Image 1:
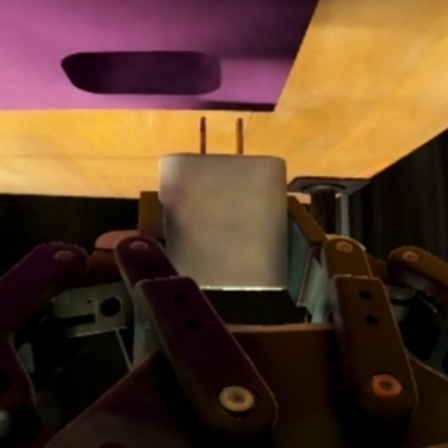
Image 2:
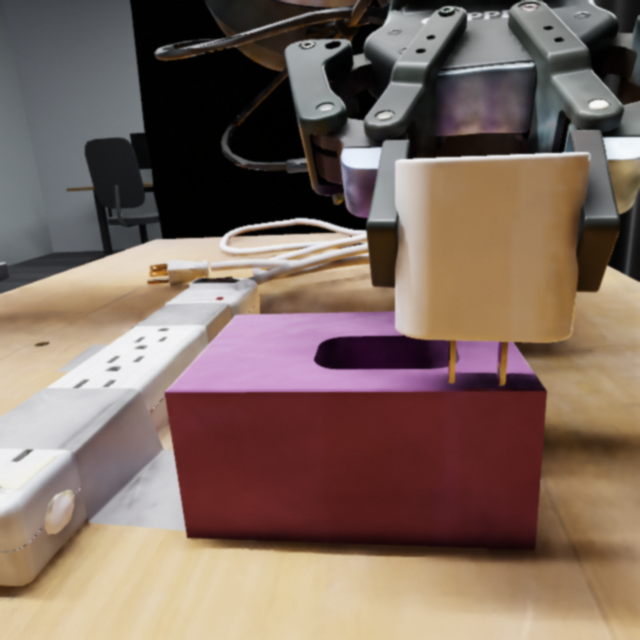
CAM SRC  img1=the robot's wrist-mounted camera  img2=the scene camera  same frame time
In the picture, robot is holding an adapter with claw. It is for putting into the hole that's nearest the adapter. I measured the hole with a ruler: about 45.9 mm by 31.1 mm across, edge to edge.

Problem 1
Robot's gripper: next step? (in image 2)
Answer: Twist the adapter 5° counterclockwise, as seen from its rear end. Shift the adapter 0.0260 m left and 0.0288 m away from the camera. Then slide it straight in.

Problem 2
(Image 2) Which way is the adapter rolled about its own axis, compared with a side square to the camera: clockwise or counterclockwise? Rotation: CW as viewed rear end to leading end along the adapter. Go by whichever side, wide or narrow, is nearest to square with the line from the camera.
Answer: counterclockwise

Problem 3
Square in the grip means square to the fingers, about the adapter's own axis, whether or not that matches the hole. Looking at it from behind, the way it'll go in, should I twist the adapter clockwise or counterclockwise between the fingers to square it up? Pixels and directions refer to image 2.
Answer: clockwise

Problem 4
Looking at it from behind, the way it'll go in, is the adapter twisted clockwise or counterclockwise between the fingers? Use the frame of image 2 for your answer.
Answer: counterclockwise

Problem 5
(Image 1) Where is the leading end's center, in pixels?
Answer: [221, 118]

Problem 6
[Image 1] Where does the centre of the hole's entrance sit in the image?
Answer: [143, 75]

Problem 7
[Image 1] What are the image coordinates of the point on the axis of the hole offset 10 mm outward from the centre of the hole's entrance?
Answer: [141, 107]

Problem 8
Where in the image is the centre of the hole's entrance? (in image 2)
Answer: [385, 351]

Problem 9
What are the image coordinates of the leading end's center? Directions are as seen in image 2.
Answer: [475, 382]

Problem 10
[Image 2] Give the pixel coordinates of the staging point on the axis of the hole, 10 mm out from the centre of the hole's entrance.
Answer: [384, 322]

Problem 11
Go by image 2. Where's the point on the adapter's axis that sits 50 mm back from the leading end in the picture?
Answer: [485, 189]

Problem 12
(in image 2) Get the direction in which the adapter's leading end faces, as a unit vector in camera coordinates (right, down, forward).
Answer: [0.04, 0.96, 0.29]

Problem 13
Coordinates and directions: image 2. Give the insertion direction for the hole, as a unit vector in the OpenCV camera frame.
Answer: [0.06, 0.96, 0.29]

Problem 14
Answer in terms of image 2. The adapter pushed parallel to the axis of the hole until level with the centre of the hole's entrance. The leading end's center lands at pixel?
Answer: [475, 390]

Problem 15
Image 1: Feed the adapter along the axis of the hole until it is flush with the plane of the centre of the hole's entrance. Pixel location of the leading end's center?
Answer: [221, 112]
